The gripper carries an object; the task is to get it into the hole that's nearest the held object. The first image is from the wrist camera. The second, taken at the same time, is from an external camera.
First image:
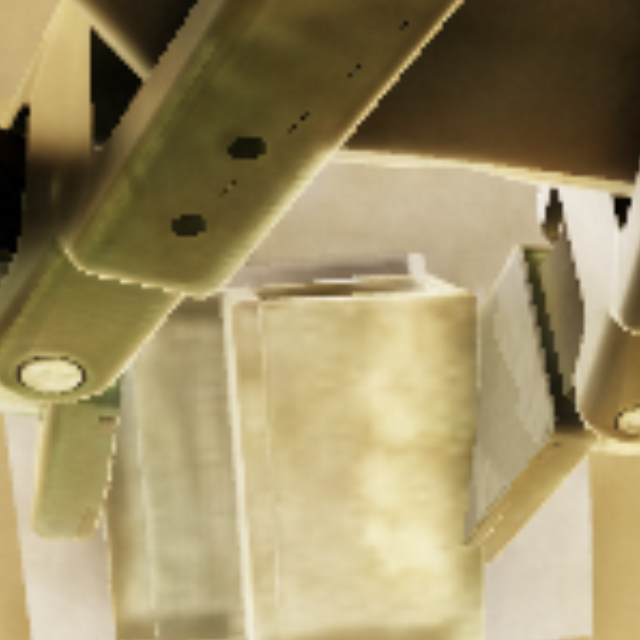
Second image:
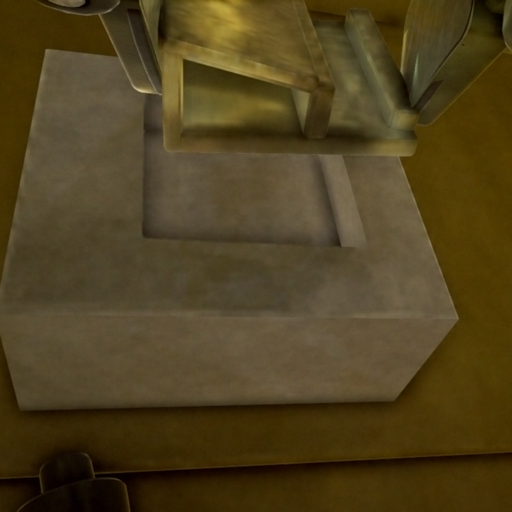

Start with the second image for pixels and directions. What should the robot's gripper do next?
Swing the object's rear end 6.0 deg to the right and 3.2 deg toward the viewer, pivoting on its leading end. Shift the object 1.9 mm to the left and 1.2 mm toward the viewer. Then slide it straight in.

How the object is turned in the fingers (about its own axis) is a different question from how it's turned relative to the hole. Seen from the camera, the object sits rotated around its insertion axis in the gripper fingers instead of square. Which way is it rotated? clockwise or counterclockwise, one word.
counterclockwise

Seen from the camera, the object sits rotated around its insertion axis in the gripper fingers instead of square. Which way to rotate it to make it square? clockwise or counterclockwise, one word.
clockwise

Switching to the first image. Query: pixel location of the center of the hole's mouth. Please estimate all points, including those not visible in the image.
(276, 429)

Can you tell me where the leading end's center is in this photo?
(270, 460)

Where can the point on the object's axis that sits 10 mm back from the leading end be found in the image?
(284, 481)

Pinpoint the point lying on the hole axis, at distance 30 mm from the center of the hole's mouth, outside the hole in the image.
(296, 470)

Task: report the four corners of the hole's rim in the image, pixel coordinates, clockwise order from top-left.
(97, 280), (423, 252), (443, 575), (132, 602)

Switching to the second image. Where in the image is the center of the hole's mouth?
(249, 162)

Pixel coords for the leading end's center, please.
(277, 87)

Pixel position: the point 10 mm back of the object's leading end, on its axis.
(283, 36)

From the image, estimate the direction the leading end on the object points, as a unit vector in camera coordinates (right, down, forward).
[-0.12, 0.68, 0.72]

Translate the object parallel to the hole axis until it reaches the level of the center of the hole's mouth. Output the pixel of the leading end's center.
(258, 161)

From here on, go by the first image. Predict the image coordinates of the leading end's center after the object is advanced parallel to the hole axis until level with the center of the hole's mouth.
(260, 435)
